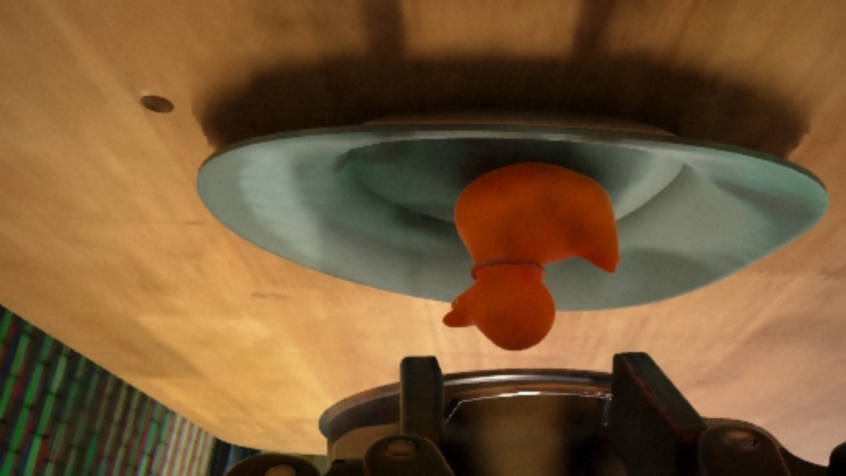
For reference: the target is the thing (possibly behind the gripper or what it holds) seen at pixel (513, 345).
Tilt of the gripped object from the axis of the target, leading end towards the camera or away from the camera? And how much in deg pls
away, 2 degrees
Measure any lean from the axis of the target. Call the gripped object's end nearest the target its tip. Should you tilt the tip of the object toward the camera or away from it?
toward
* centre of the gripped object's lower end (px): [494, 418]
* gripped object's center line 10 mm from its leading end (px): [497, 455]
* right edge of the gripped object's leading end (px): [672, 408]
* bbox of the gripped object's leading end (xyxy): [318, 365, 672, 454]
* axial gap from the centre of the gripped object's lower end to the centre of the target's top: 20.5 mm
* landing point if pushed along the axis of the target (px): [496, 346]
